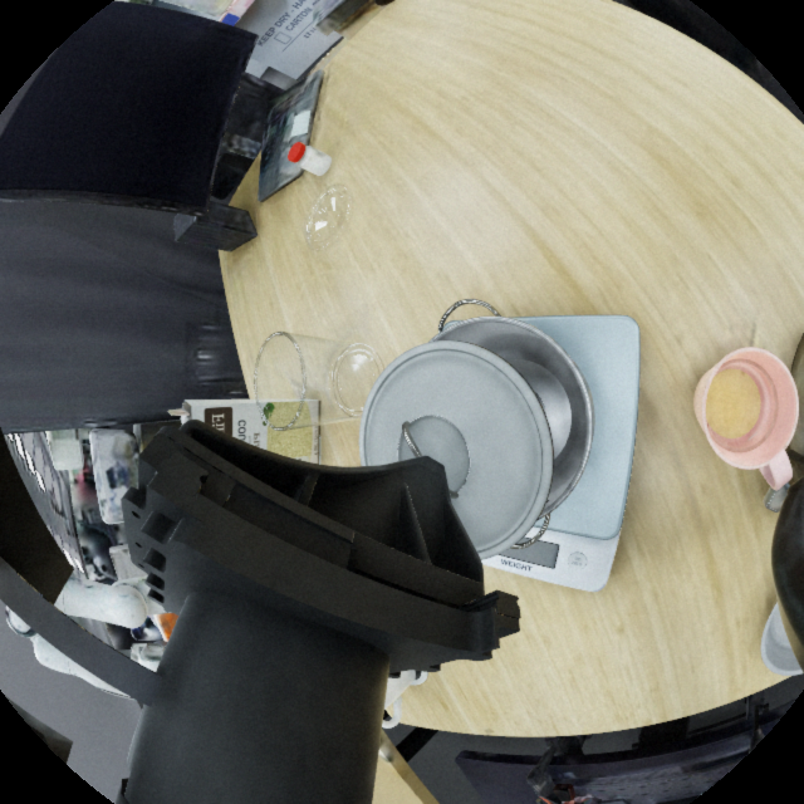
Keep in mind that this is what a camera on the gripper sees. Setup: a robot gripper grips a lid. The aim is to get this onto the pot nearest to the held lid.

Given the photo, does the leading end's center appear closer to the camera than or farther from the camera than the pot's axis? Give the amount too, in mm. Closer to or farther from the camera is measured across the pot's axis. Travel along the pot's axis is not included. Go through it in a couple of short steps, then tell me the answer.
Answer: Leading end at (443, 454), pot at (482, 425)
Gap along the axis ≈ 16.4 mm
Pushed straight on, it lands at (458, 450)
Its miss has a component of 30.1 px farther from the camera
Scale that way ≈ 1.56 px/mm
Offset = 30.1 / 1.56 = 19.3 mm
=> farther, 19.3 mm
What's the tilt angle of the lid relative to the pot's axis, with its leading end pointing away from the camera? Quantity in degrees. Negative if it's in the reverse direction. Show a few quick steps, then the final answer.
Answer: If it were straight, the lid would be seen about 33° from end-on
It's seen about 34° from end-on
Its back end leans 34 - 33 = 1° farther from the camera, so its leading end points closer to the camera
=> -1
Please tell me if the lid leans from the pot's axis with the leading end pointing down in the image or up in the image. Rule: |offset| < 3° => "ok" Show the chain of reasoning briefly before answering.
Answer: Leading end at (443, 454)
10 mm back along its center line: (433, 458)
If it were straight, that would be at (433, 458)
The difference has a component of 0.2 px up in the image
At about 1.94 px/mm, that's 0.2 / 1.94 = 0.1 mm
Its back end leans asin(0.1 / 10) = 1° that way, so its leading end points down in the image
=> ok
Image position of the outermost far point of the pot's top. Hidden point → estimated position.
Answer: (400, 451)
